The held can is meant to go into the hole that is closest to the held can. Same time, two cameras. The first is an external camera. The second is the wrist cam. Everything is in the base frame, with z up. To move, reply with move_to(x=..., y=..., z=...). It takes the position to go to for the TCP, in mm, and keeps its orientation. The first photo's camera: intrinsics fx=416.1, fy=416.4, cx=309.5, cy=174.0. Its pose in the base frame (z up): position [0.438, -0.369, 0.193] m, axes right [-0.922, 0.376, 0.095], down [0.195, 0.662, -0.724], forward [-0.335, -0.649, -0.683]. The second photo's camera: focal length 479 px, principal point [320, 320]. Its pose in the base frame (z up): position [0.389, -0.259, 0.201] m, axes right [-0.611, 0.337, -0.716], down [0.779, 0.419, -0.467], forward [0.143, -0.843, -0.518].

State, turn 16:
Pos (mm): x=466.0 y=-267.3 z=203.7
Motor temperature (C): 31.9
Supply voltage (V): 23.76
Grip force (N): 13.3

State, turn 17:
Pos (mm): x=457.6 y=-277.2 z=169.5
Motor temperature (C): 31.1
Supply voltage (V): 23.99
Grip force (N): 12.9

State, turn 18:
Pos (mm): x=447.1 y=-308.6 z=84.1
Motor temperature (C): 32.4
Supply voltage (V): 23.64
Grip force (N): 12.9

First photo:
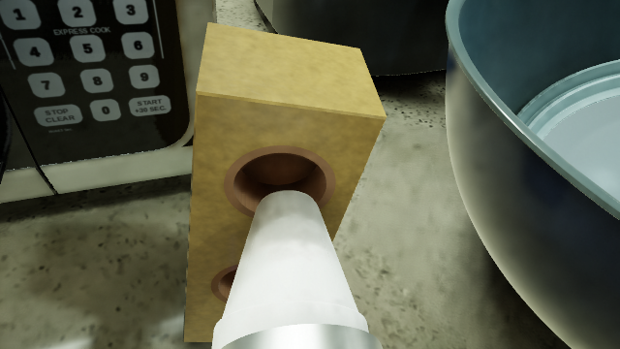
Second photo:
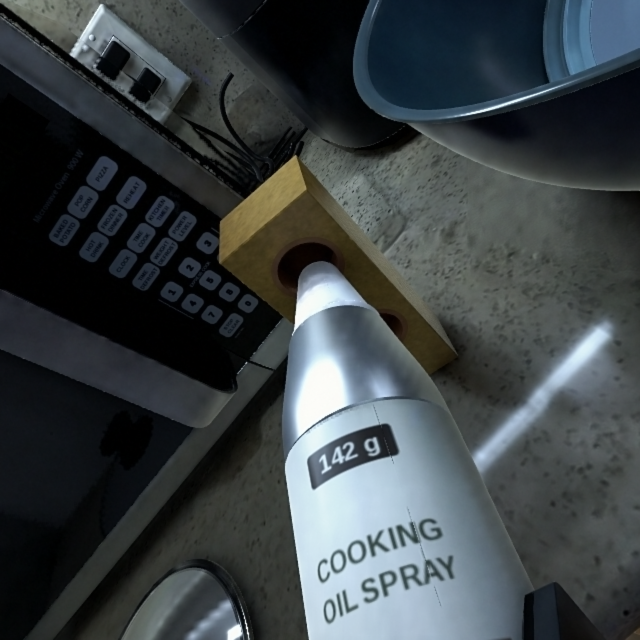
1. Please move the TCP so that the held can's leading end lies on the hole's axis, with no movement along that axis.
move_to(x=448.9, y=-309.1, z=87.6)

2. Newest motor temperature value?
32.4 C

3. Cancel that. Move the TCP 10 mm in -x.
move_to(x=437.1, y=-308.6, z=84.1)

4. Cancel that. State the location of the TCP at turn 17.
x=457.6 y=-277.2 z=169.5
